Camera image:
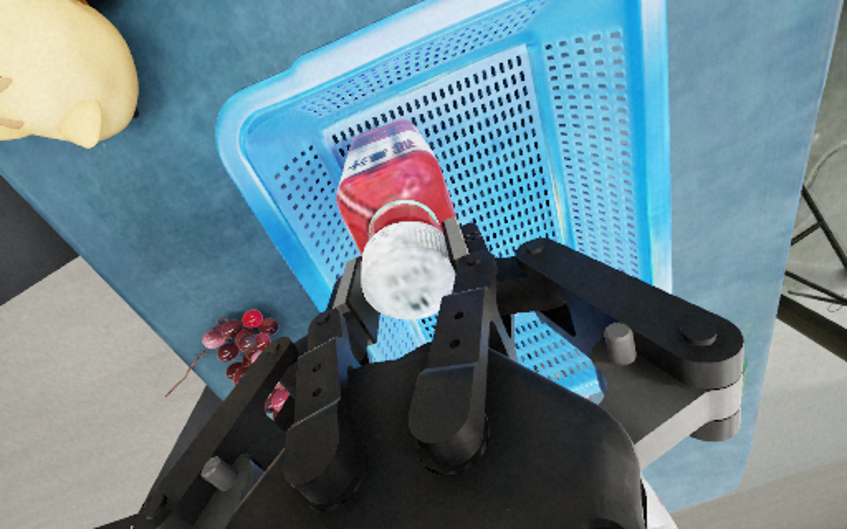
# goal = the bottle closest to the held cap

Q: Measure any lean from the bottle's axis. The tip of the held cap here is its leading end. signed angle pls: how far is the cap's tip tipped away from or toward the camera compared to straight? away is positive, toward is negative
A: -9°
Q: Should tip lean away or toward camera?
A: away
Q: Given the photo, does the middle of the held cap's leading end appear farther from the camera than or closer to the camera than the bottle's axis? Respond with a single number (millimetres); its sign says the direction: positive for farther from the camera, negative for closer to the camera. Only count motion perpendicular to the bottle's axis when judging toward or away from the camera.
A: +2.1
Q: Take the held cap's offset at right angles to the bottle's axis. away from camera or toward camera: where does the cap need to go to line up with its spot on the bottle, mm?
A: toward camera, 2.1 mm
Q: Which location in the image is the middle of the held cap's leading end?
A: [409, 261]
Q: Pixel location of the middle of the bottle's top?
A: [407, 252]
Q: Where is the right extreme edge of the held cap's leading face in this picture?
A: [454, 254]
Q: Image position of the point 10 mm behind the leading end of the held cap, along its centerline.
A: [410, 276]
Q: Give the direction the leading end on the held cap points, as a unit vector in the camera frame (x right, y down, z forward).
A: [-0.09, -0.61, 0.79]
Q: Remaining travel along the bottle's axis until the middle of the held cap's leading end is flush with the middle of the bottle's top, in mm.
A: 4.9 mm
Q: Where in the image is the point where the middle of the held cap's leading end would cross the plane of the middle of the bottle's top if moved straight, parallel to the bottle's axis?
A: [408, 256]
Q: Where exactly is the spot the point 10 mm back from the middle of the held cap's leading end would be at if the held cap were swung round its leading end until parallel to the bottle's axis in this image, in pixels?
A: [411, 272]
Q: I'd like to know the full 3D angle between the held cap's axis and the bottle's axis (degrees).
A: 9
